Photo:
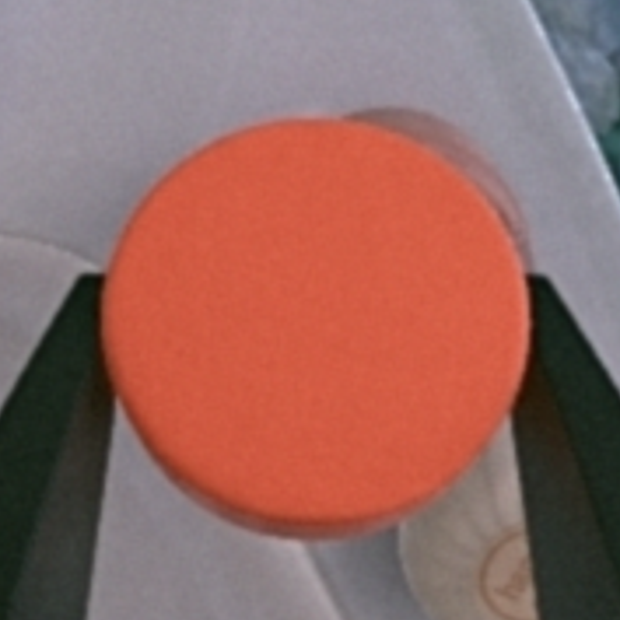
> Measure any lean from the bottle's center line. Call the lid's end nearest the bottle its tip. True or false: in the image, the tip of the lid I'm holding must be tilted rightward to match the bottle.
True
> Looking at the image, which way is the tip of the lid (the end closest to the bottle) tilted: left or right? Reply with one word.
left
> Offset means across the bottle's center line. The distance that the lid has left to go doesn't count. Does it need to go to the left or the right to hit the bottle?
right
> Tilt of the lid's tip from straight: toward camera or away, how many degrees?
Away, 38°
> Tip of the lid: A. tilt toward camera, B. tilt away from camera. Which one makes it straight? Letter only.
A
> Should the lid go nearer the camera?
No
